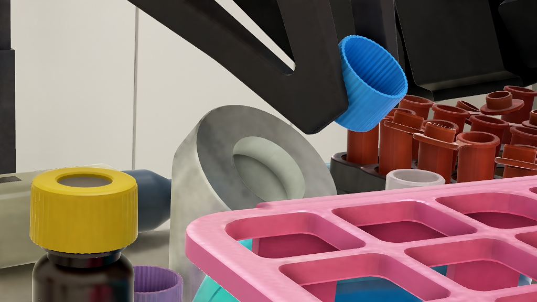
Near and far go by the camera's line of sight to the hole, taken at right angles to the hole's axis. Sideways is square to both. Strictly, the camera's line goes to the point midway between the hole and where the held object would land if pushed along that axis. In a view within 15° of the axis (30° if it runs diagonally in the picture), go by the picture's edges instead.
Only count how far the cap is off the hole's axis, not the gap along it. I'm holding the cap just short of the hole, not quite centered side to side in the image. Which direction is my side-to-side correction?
Leftward.
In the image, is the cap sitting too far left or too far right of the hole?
Right
